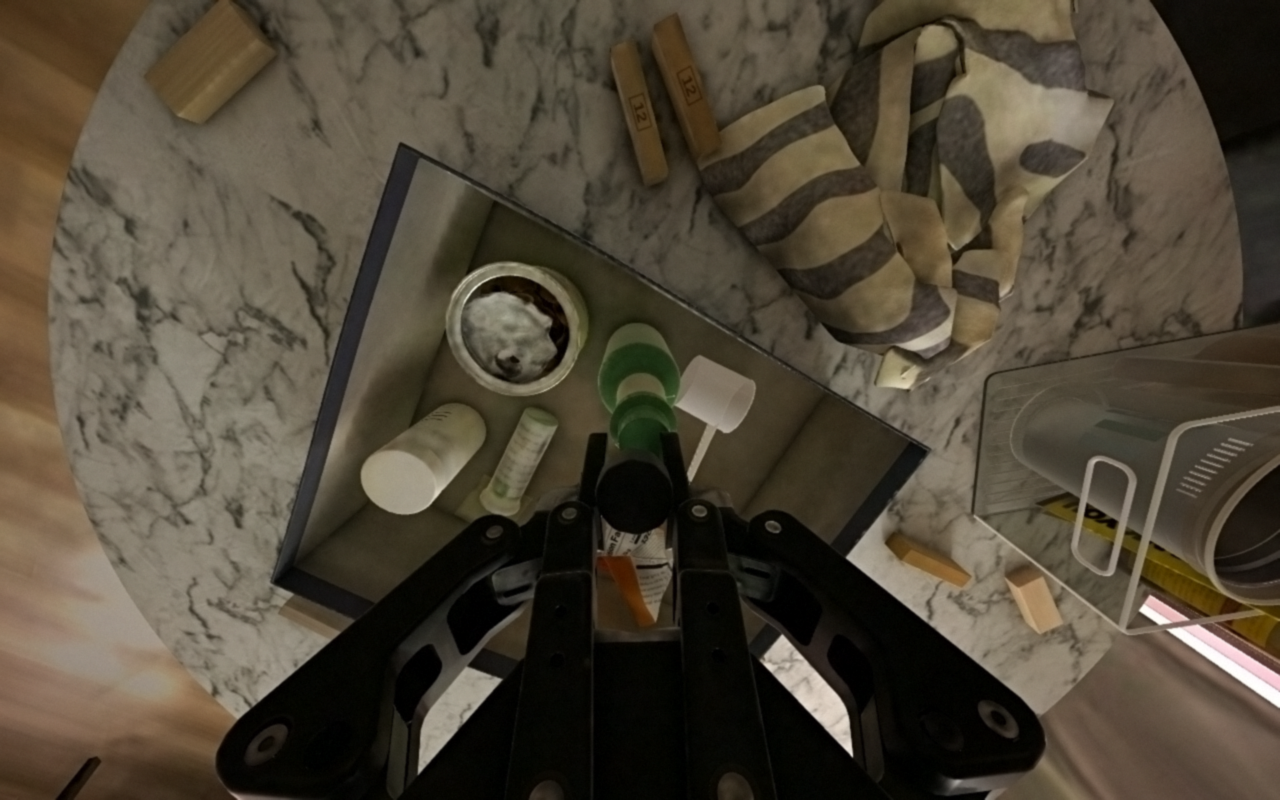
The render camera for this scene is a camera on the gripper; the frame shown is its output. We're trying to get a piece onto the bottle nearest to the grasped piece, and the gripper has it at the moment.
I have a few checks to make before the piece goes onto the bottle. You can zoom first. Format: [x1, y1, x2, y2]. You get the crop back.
[570, 400, 710, 540]
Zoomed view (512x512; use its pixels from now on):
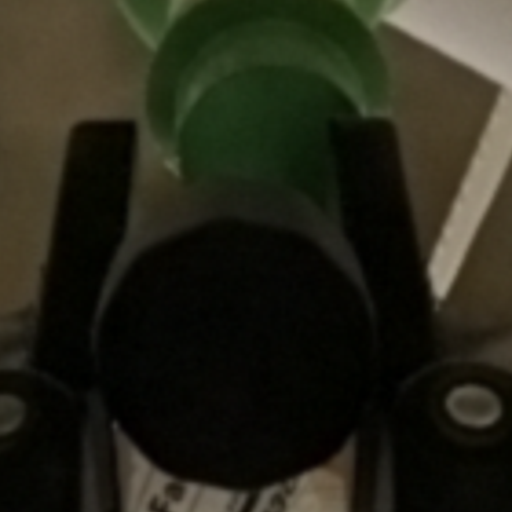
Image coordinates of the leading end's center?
(234, 298)
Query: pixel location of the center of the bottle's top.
(273, 156)
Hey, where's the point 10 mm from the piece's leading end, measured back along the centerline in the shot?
(234, 340)
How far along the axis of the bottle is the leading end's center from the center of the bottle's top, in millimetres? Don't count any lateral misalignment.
23 mm
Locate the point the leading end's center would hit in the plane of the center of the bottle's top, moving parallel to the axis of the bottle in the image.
(232, 183)
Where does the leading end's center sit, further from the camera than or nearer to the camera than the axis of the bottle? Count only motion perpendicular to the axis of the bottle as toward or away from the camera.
Further
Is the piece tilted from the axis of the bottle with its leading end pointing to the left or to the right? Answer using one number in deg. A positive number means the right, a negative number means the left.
0
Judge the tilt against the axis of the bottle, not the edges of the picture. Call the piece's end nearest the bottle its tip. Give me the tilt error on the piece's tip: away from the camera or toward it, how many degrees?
Away from the camera, 10°
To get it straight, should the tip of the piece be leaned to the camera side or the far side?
Lean it 10° to the camera side.
